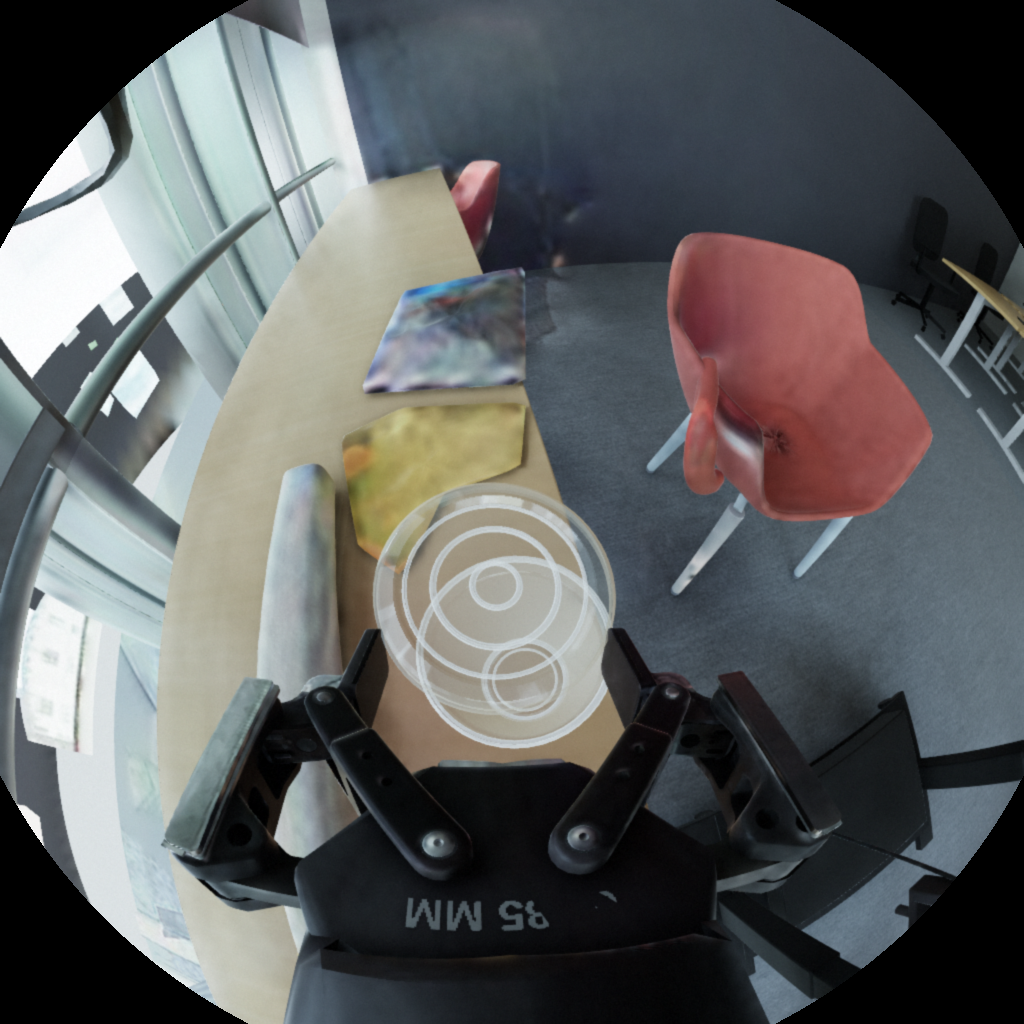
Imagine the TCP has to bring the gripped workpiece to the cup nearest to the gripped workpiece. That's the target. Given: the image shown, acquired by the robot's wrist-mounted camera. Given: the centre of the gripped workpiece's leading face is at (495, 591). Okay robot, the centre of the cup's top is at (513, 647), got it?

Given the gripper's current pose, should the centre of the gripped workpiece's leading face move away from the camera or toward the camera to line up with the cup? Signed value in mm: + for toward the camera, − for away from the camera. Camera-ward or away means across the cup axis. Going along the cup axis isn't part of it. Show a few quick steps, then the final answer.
Bottom at (495, 591), cup at (513, 647)
Gap along the axis ≈ 30.6 mm
Pushed straight on, it lands at (502, 613)
Its miss has a component of 35.2 px away from the camera
Scale that way ≈ 2.07 px/mm
Offset = 35.2 / 2.07 = 17.0 mm
Answer: 17.0
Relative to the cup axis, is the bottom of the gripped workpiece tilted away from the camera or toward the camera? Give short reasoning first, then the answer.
Bottom at (495, 591)
10 mm back along its center line: (496, 583)
If it were straight, that would be at (491, 582)
The difference has a component of 1.7 px toward the camera
At about 2.47 px/mm, that's 1.7 / 2.47 = 0.7 mm
Its tail end leans asin(0.7 / 10) = 4° that way, so its bottom points away from the camera
Answer: Away
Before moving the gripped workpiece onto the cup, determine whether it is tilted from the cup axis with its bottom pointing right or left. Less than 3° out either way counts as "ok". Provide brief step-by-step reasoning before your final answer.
Bottom at (495, 591)
10 mm back along its center line: (496, 583)
If it were straight, that would be at (491, 582)
The difference has a component of 4.0 px right
At about 2.67 px/mm, that's 4.0 / 2.67 = 1.5 mm
Its tail end leans asin(1.5 / 10) = 9° that way, so its bottom points left
Answer: Left
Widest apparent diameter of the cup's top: 199 px
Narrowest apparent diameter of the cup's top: 191 px
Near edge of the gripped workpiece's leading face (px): (536, 708)
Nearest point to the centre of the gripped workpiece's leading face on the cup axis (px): (507, 630)
